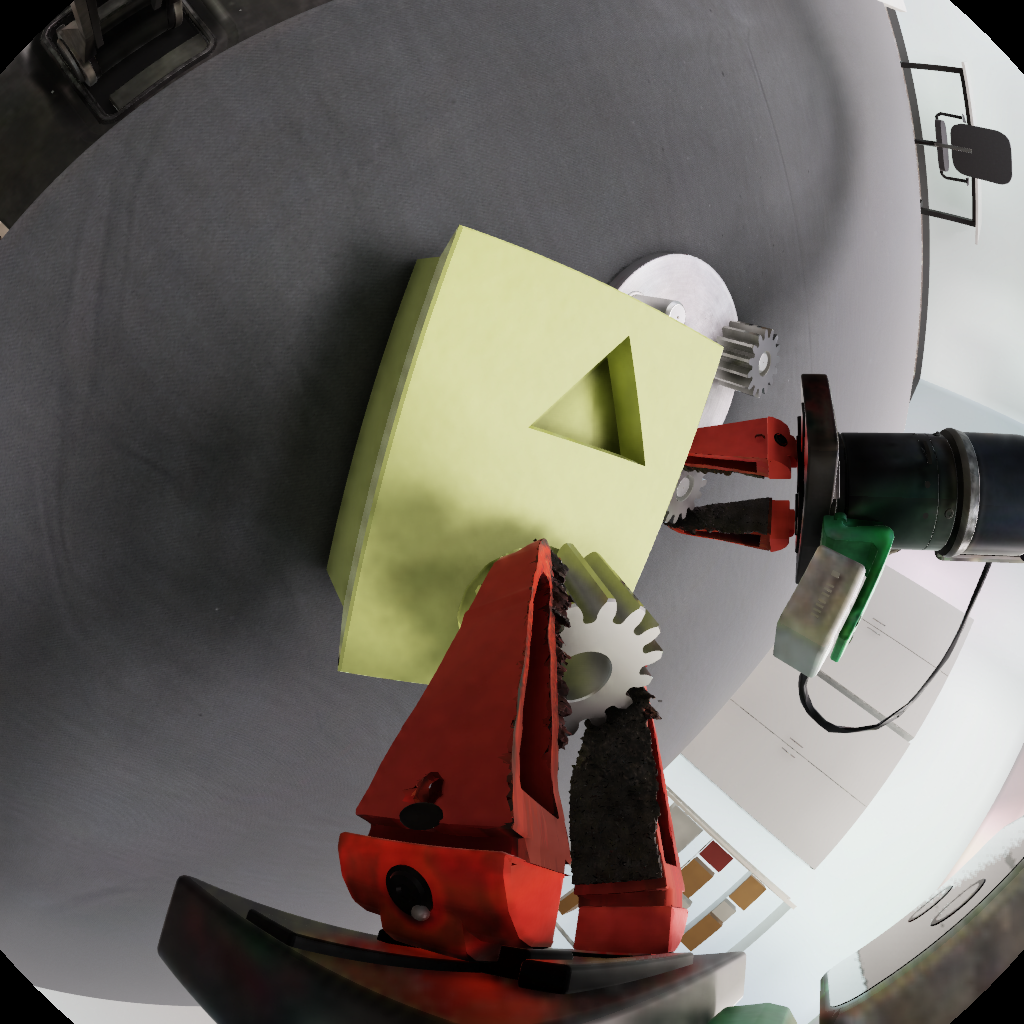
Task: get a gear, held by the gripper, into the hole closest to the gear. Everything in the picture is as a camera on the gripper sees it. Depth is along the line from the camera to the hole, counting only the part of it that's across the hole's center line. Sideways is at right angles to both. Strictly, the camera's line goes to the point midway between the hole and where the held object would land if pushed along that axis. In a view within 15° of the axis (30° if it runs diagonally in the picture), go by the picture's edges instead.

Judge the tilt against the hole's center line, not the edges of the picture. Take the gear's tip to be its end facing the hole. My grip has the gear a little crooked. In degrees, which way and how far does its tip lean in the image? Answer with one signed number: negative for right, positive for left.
-3°
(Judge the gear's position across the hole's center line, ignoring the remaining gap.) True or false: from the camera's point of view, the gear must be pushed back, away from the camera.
True
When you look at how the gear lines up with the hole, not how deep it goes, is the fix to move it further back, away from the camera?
Yes
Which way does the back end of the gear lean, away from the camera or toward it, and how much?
Away from the camera, 4 degrees.
